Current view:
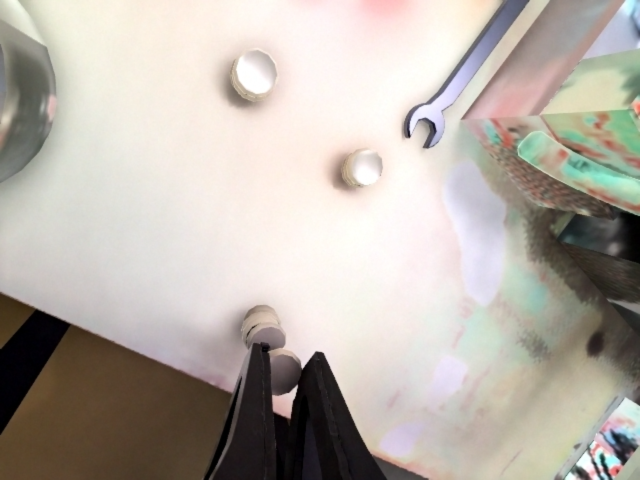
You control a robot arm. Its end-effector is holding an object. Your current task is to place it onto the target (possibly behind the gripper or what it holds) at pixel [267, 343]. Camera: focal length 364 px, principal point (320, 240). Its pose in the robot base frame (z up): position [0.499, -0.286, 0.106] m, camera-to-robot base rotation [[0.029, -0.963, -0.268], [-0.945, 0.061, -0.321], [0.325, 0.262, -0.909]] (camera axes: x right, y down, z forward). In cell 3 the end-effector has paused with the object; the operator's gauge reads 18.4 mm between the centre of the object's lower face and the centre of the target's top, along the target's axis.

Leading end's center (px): (278, 369)
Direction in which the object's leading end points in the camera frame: [-0.29, -0.05, 0.96]
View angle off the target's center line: 33°
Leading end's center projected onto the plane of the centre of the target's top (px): (268, 343)

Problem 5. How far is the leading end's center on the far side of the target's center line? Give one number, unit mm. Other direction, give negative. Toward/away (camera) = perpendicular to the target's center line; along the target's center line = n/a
-0.1

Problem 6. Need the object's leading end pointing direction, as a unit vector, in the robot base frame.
[-0.22, -0.04, -0.97]

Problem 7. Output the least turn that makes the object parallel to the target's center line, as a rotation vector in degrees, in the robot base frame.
[2, -13, 0]

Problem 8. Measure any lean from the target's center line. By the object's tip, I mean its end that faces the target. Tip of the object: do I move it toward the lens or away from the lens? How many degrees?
Toward the lens, 13°

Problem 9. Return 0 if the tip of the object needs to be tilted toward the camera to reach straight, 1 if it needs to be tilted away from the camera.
0

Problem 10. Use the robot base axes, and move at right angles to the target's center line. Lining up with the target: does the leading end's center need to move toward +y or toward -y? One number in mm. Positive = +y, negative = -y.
0.2
